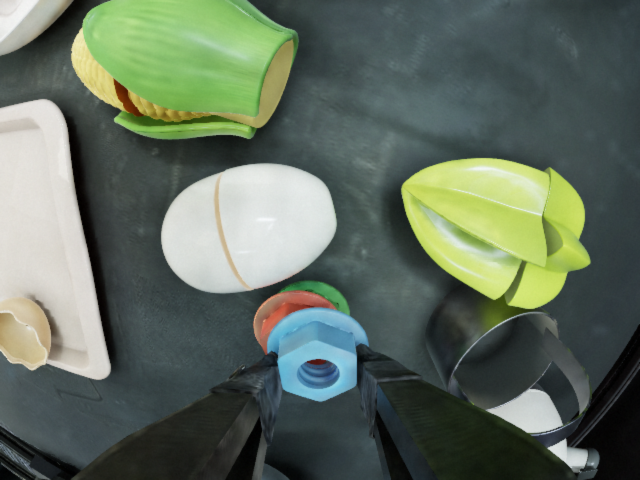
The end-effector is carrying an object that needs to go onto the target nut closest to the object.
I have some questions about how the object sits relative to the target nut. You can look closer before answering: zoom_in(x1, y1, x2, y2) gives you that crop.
zoom_in(210, 250, 390, 430)
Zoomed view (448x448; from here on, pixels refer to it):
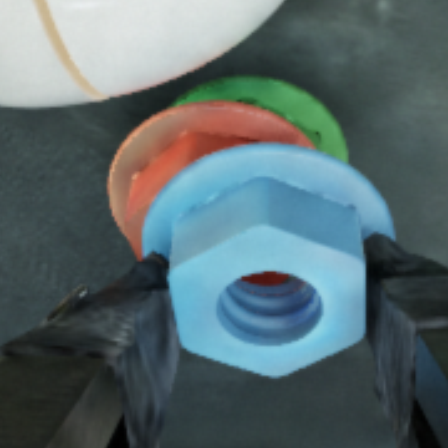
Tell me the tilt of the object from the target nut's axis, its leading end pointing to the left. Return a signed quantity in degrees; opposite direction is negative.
0
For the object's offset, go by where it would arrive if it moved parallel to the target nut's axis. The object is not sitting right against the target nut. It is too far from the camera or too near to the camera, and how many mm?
Too near to the camera, by 2.9 mm.
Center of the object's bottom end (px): [268, 244]
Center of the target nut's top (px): [216, 247]
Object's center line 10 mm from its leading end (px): [269, 293]
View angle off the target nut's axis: 40°
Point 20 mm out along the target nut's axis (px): [211, 350]
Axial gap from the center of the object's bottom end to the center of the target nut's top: 2.6 mm
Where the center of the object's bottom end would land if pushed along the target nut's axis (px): [268, 233]
